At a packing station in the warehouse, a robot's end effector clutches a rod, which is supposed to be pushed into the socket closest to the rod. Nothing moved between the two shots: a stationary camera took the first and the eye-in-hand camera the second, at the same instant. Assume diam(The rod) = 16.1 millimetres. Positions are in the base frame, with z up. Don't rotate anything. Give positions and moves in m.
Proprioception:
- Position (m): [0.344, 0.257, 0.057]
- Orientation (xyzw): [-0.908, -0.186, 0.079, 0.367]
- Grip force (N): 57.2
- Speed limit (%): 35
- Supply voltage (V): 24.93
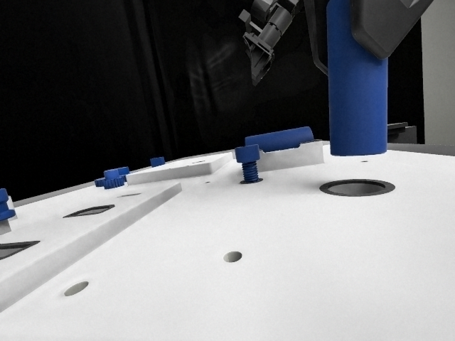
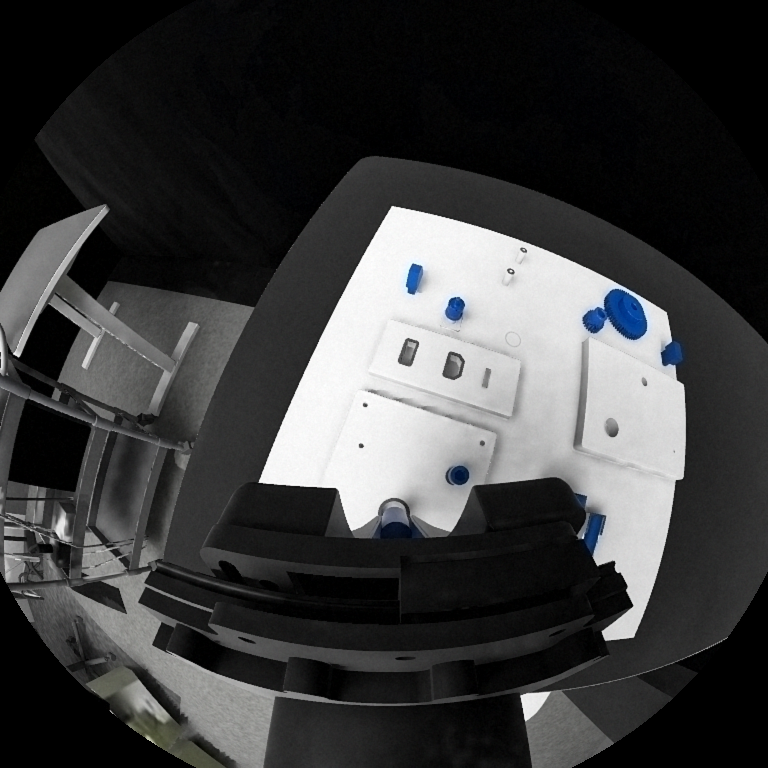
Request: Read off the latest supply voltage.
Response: 24.93 V

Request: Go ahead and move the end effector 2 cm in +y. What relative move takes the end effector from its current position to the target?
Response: [0.000, 0.020, 0.000]
